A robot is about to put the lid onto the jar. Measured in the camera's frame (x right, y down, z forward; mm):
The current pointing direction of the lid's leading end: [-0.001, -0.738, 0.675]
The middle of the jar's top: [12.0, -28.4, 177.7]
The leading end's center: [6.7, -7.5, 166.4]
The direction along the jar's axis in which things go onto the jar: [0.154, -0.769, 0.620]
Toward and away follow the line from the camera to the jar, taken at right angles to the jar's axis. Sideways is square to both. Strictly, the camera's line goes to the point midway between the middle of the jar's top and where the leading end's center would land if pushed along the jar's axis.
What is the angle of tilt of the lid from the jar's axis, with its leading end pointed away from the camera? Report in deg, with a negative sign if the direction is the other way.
4

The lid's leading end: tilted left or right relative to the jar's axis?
Left

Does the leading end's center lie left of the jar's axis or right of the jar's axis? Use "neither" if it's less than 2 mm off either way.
neither

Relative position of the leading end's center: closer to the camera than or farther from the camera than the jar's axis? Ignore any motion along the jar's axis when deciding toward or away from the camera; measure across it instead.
Farther
